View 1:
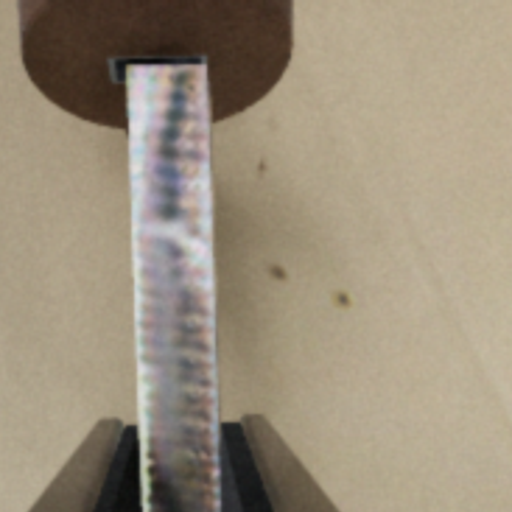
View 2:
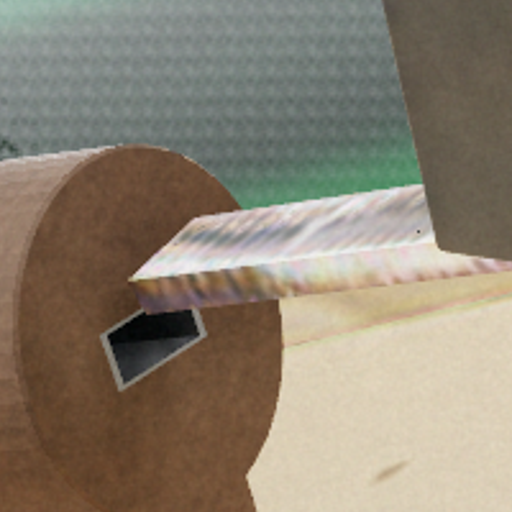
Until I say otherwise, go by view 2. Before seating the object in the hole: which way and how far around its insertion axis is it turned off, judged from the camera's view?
counterclockwise 12°
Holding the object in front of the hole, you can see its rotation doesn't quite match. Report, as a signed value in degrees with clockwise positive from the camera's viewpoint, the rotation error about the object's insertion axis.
-12 degrees
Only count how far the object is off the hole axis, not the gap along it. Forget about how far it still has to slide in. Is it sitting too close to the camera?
Yes
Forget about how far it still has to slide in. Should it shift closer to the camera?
No
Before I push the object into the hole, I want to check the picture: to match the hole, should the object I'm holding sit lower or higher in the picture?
lower
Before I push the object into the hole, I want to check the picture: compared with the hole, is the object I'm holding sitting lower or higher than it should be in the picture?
higher
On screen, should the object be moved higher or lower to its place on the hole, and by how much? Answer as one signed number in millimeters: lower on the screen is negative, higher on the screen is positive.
-7 mm
